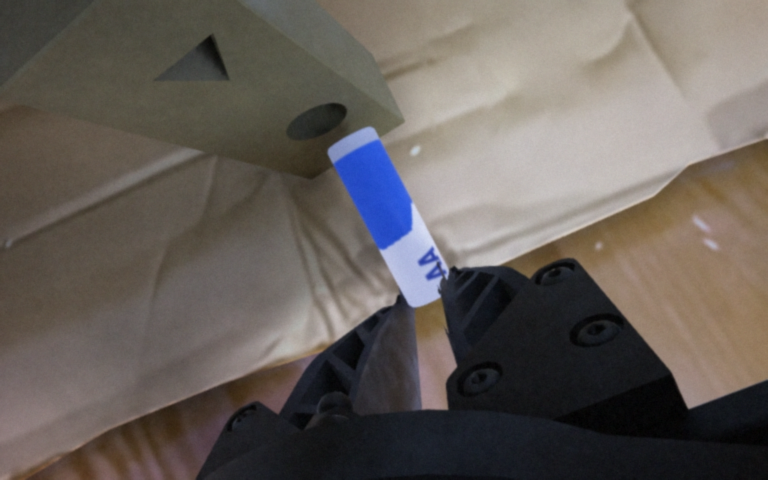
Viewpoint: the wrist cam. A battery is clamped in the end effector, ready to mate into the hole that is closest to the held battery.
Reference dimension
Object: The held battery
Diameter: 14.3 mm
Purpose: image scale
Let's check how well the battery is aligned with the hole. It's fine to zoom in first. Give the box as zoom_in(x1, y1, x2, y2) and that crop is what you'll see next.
zoom_in(230, 40, 490, 300)
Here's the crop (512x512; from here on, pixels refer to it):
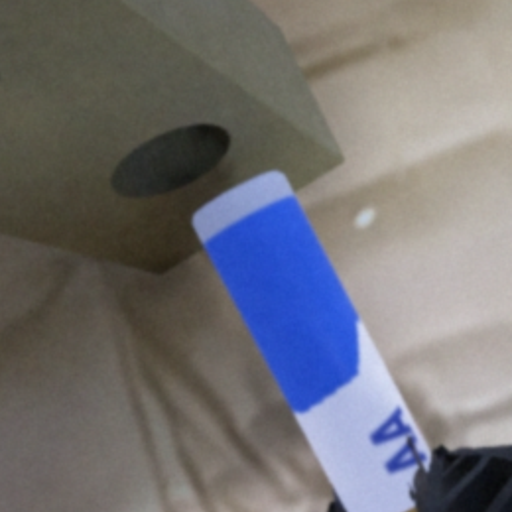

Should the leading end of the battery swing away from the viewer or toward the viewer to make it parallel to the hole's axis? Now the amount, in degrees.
Away, 14°

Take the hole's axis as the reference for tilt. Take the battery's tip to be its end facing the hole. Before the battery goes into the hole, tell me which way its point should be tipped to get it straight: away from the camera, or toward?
Away

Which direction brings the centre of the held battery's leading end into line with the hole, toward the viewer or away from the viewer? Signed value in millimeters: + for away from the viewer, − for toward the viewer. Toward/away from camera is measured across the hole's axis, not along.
0

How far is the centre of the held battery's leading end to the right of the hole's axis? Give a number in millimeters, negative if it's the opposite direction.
+6

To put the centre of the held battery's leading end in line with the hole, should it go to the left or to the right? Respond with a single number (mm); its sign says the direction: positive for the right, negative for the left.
-6

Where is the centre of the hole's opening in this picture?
x=171, y=162

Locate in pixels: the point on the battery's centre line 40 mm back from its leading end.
x=370, y=447

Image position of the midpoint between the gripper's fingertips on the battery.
x=374, y=446

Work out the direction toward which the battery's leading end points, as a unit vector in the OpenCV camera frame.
[-0.47, -0.88, -0.07]

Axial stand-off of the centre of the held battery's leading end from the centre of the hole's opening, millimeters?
8 mm

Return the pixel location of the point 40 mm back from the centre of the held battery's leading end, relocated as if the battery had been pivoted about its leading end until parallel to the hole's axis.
x=357, y=456

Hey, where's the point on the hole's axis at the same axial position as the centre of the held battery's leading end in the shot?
x=194, y=212

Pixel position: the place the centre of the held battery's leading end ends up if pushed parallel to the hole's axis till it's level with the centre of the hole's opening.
x=211, y=143
